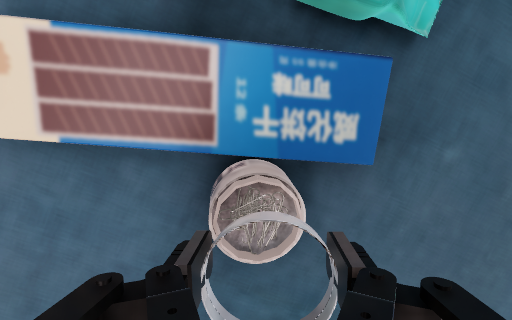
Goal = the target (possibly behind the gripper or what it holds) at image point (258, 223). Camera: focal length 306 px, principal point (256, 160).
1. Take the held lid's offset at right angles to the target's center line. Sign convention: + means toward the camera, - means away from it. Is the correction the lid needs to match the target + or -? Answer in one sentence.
The correction is +.
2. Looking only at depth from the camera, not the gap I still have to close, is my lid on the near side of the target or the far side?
It's on the far side.
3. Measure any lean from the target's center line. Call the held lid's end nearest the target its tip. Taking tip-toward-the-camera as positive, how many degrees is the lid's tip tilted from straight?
-7 degrees
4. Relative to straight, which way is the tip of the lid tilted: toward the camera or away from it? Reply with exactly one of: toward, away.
away
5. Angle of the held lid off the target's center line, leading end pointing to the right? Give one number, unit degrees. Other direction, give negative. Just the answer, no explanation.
7
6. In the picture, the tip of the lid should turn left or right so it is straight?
left
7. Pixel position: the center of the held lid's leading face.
(268, 270)
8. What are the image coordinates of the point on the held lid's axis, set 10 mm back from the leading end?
(268, 282)
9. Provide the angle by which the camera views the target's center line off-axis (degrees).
26
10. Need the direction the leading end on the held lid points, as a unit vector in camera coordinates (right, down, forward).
[0.04, -0.15, 0.99]
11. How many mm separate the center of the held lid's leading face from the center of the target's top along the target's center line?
33.1 mm
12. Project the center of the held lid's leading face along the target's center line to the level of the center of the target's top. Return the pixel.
(260, 237)
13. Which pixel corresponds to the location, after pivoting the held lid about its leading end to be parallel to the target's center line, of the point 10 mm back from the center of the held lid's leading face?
(272, 284)
